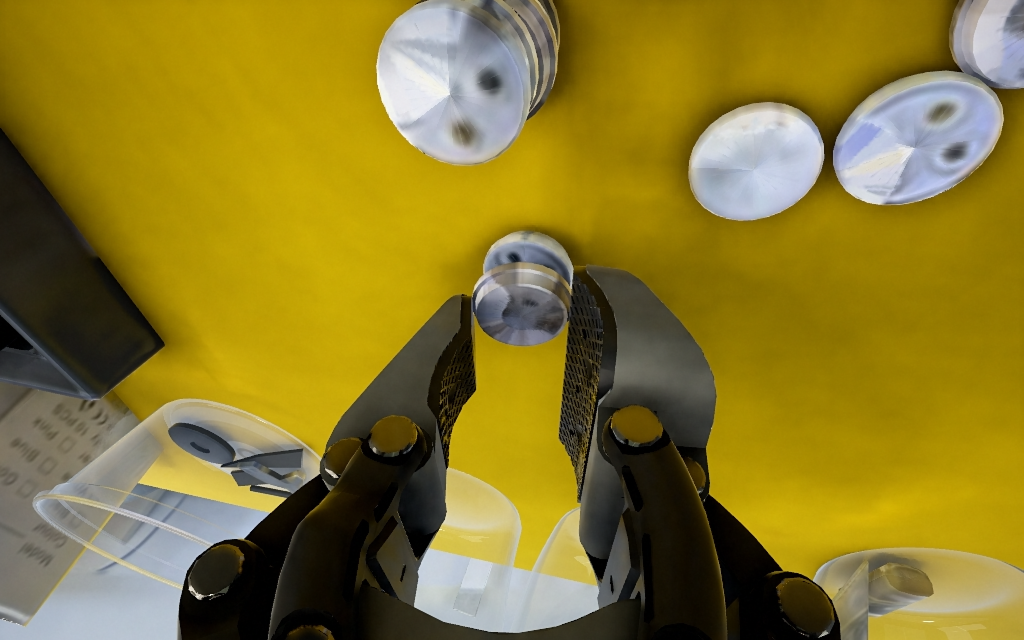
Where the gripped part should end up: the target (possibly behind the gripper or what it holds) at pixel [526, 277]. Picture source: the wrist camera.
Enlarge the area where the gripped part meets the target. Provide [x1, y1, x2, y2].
[430, 180, 610, 360]
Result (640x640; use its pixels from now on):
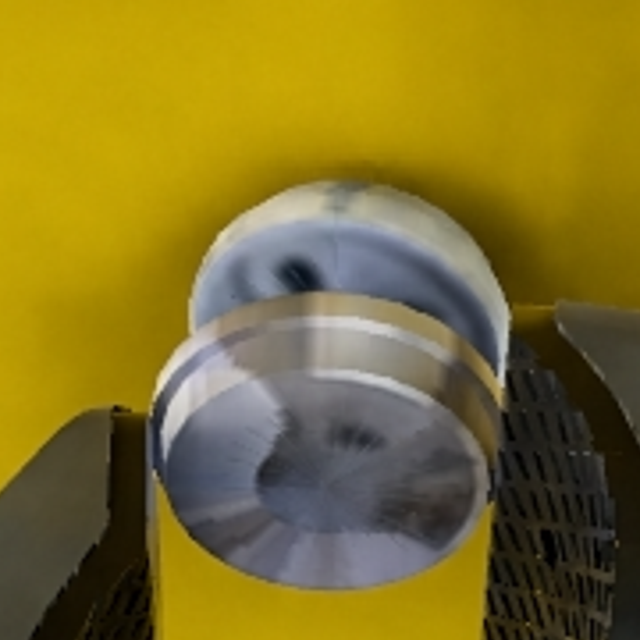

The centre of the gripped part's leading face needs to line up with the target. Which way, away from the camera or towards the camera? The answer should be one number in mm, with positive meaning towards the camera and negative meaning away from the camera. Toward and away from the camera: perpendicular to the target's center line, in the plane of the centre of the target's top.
-4.1

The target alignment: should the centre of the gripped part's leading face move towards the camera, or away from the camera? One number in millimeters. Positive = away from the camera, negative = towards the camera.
4.1

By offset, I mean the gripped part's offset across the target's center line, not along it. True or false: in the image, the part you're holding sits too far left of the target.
False

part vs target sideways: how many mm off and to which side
0.7 mm, right

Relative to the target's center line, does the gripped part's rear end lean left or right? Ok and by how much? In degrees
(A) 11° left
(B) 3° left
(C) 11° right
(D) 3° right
C

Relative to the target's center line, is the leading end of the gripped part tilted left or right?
left

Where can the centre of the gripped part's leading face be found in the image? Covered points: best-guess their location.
[329, 421]

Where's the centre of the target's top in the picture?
[344, 348]

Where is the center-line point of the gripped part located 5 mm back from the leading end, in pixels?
[326, 471]

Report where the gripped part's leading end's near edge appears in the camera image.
[372, 290]

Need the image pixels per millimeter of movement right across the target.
12.6

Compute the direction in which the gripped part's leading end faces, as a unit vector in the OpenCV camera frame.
[0.05, -0.74, 0.68]

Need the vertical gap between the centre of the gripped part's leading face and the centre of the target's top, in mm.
12.7

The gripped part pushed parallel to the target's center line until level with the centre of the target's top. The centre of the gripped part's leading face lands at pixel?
[364, 313]

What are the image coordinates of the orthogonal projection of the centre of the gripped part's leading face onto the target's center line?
[308, 456]

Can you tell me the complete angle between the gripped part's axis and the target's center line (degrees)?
11
